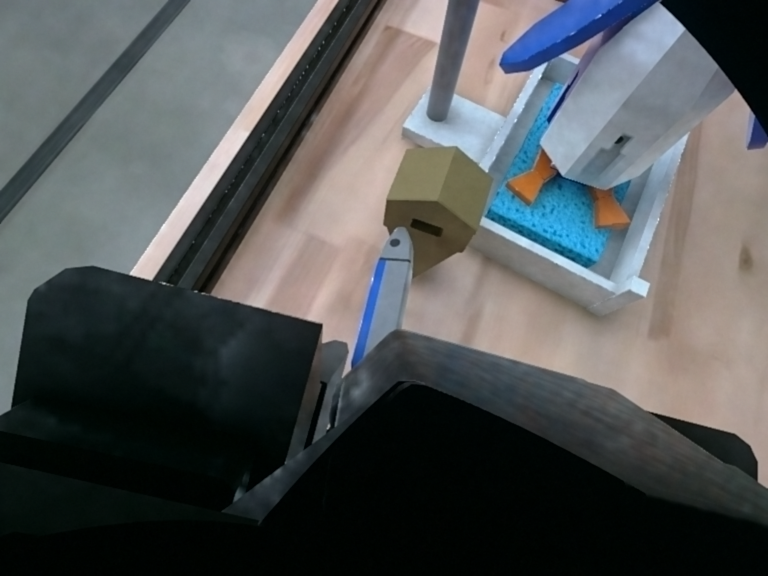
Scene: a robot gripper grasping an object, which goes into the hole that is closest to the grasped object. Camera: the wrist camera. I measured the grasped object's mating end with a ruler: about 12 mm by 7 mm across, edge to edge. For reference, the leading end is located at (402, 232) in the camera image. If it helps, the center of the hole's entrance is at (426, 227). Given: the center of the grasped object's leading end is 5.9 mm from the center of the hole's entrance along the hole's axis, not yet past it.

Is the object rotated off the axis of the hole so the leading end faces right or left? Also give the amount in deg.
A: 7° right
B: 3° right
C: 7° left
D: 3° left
C
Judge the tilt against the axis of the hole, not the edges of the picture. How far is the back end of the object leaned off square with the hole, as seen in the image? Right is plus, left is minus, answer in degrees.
7°
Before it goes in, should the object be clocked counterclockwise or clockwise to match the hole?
clockwise
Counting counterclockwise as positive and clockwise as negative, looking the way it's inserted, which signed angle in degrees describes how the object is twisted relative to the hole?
17°
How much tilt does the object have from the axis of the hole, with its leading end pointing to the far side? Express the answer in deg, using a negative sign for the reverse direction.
11
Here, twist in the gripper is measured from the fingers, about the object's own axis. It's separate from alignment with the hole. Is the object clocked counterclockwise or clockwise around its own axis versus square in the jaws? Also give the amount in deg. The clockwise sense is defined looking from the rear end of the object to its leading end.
counterclockwise, 22°
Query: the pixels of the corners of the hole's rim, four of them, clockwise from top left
(412, 217), (444, 228), (440, 237), (409, 227)
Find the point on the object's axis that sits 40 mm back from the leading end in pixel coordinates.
(381, 327)
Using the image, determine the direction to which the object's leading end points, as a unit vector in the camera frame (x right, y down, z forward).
[0.20, -0.85, 0.50]
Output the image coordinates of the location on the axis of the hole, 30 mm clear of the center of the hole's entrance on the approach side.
(401, 297)
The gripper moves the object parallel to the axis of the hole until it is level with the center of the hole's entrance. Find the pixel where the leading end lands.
(407, 219)
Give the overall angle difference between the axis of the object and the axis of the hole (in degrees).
13°
